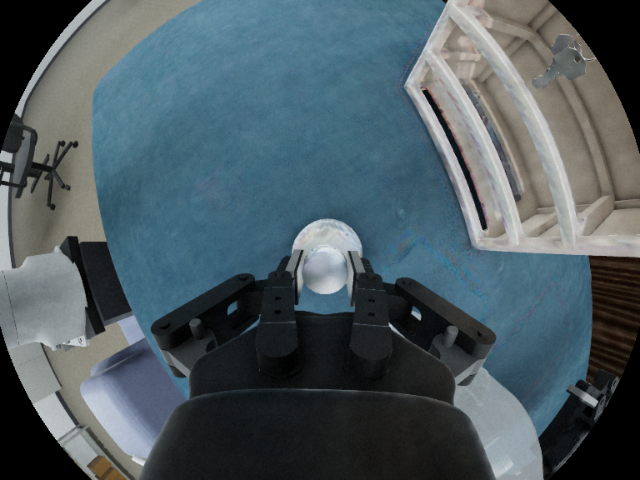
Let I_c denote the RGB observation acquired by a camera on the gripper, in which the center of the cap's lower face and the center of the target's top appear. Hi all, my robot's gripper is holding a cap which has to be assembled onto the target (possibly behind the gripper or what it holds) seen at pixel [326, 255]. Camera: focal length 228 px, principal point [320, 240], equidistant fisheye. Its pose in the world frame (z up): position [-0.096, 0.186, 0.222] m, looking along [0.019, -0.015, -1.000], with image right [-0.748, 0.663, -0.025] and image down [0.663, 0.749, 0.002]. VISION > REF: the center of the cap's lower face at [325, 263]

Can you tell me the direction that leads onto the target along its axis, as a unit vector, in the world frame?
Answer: [0.00, 0.00, -1.00]

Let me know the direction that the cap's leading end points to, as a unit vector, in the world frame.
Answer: [-0.20, -0.20, -0.96]

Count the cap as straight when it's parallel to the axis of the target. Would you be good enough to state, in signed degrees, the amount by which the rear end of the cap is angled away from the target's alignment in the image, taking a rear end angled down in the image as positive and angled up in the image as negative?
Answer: +16°

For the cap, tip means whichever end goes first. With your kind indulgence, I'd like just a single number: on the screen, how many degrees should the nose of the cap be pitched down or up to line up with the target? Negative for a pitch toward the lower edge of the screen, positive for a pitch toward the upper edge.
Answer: -16°

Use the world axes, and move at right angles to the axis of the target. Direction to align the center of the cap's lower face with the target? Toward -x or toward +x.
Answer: -x

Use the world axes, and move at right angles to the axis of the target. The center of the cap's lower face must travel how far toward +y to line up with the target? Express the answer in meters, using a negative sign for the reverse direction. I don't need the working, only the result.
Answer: -0.003

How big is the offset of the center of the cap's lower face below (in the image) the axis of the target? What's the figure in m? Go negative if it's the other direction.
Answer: 0.004

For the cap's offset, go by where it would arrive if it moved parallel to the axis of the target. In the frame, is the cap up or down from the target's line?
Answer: It's down from the line in the frame.
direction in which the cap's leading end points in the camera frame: [0.04, -0.28, 0.96]

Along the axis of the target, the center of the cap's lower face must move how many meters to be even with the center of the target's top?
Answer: Unclear when looking along the axis: roughly 0.018 to 0.037 m. A look from the side would settle it.
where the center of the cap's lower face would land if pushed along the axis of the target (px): [325, 260]
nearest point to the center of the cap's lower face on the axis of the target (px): [326, 257]
